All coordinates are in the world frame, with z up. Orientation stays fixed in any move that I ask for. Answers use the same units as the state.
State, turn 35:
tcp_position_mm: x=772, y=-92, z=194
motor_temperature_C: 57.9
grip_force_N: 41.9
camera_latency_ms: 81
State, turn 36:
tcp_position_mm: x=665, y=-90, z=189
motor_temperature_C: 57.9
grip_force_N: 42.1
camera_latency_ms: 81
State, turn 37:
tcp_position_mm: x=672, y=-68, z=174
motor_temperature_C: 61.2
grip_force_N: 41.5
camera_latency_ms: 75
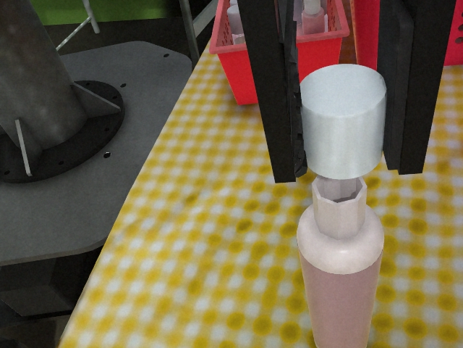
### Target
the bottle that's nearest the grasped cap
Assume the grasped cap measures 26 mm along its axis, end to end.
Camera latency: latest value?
75 ms
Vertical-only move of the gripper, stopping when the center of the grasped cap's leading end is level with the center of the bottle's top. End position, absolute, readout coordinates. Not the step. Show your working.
Now at x=672, y=-68, z=174
Move by x=0, y=0, z=-24
x: 672 + 0 = 672
y: -68 + 0 = -68
z: 174 - 24 = 150
Answer: x=672, y=-68, z=150
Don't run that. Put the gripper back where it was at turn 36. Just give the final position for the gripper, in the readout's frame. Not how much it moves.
x=665, y=-90, z=189
